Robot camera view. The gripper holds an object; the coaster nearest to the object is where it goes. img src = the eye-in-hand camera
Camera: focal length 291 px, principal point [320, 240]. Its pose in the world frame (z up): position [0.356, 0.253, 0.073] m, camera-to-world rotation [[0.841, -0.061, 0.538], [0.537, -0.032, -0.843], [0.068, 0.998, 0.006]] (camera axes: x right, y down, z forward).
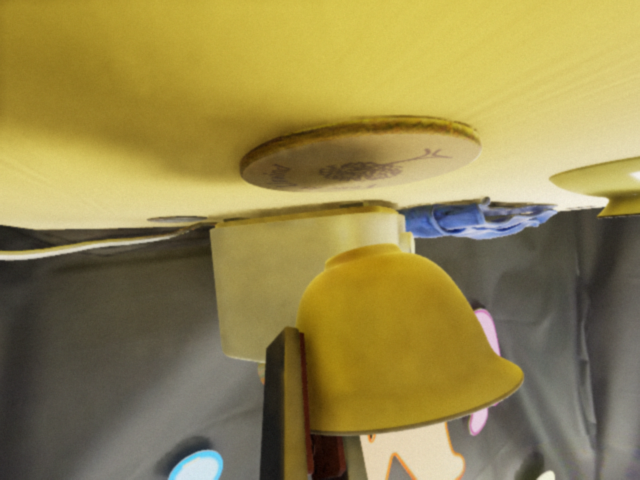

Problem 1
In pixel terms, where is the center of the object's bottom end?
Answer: [360, 255]
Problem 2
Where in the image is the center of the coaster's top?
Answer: [355, 173]
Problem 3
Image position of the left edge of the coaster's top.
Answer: [248, 184]
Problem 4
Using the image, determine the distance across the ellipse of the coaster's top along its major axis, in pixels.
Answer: 243
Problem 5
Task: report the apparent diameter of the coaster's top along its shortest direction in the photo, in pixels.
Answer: 55
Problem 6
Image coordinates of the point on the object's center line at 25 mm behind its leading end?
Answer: [375, 310]
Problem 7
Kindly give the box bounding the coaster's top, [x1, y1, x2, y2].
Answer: [240, 132, 481, 192]
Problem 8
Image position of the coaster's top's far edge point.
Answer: [356, 190]
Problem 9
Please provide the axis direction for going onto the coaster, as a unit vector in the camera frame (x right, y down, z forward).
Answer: [-0.07, -1.00, -0.01]
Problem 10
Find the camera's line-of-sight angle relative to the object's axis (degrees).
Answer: 79
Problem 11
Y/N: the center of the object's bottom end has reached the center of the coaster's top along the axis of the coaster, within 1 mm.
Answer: no
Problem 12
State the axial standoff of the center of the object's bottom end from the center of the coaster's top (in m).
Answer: 0.0361
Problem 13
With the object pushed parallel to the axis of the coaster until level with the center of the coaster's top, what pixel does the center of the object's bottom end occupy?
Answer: [355, 175]
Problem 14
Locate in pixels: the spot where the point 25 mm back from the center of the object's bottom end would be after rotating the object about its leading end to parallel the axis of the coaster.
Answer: [364, 310]
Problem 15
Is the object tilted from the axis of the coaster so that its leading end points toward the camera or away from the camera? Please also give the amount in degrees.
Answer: 15° away
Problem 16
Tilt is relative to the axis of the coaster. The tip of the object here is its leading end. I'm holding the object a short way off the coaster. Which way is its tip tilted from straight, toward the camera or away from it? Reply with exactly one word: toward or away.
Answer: away
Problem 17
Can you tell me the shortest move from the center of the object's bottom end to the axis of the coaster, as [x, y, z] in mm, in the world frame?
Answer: [-2.6, 2.9, 0.0]
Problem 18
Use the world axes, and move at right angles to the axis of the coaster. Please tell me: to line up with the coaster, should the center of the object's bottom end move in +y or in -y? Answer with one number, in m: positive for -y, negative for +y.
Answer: -0.0029
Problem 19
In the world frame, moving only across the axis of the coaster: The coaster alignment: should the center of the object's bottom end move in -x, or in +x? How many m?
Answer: 0.0026 m -x
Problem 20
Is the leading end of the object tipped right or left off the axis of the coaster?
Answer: left
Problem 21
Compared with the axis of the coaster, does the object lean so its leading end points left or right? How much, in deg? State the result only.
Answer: 10° left
